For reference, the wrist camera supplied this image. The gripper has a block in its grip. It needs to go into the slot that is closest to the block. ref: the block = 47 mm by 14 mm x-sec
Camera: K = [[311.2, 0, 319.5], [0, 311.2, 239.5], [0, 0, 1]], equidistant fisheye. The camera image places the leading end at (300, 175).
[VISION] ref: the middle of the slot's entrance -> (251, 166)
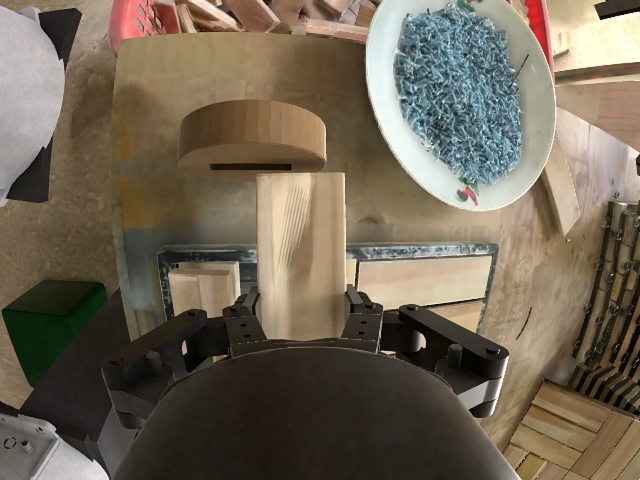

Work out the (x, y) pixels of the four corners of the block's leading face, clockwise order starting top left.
(255, 173), (344, 172), (341, 177), (259, 178)
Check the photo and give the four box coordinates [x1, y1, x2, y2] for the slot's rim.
[207, 163, 294, 170]
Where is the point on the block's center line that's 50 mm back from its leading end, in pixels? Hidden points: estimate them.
(301, 266)
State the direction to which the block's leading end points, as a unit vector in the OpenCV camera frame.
[-0.02, -1.00, -0.01]
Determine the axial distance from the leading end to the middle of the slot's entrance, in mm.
7 mm
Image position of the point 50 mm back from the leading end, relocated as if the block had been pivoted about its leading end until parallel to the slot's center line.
(301, 267)
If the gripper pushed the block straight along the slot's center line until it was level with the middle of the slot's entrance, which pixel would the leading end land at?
(300, 162)
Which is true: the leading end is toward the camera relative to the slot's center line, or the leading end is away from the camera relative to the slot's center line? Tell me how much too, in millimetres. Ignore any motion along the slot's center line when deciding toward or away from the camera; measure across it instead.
Toward, 10 mm
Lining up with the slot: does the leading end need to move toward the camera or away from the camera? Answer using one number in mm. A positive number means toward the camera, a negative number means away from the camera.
-10
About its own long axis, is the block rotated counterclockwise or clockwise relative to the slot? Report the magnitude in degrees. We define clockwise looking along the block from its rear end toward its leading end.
Counterclockwise, 10°
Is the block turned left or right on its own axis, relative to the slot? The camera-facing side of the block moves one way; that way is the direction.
Left
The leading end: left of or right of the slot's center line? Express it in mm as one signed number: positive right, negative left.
+28
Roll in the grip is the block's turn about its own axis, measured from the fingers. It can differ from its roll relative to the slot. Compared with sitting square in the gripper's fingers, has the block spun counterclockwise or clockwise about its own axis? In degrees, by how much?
Counterclockwise, 1°
